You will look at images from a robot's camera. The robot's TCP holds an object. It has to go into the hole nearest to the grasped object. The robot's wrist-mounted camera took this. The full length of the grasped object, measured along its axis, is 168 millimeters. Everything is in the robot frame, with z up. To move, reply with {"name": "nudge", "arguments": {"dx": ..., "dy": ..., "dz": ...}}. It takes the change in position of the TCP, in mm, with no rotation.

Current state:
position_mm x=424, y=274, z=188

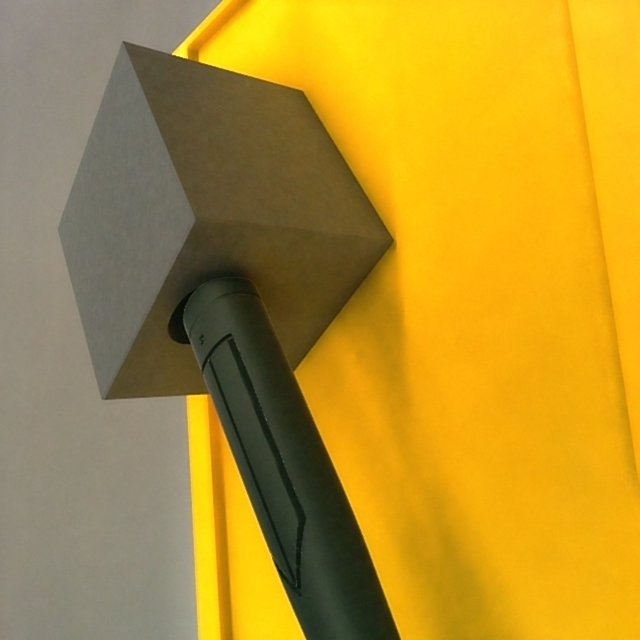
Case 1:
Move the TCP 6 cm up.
{"name": "nudge", "arguments": {"dx": 0, "dy": 0, "dz": 60}}
